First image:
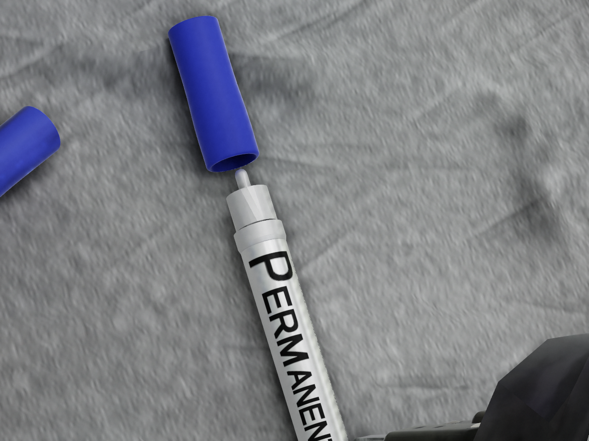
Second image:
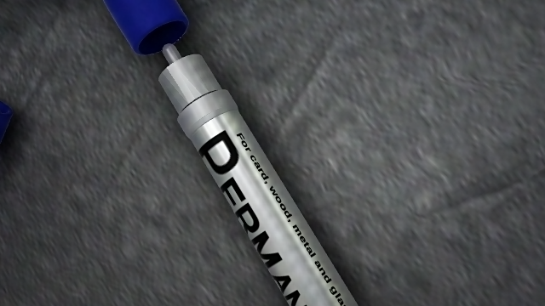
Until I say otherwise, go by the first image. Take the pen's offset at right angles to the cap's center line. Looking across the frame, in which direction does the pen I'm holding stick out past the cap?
To the right.
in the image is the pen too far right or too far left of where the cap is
too far right
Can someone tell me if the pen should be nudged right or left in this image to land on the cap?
It should be nudged left.
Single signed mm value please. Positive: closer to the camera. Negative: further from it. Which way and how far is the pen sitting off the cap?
1
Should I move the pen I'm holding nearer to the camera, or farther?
I should move it farther.
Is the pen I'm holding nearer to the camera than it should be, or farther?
It's nearer than it should be.
